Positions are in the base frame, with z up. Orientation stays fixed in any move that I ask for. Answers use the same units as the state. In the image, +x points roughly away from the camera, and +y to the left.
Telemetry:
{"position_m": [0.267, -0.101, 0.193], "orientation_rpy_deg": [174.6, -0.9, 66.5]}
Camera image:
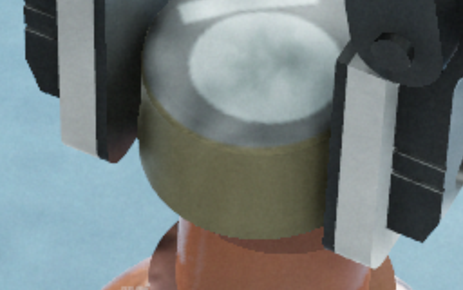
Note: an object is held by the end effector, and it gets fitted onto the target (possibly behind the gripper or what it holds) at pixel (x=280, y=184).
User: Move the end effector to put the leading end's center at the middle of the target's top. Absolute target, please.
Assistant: [0.266, -0.104, 0.187]
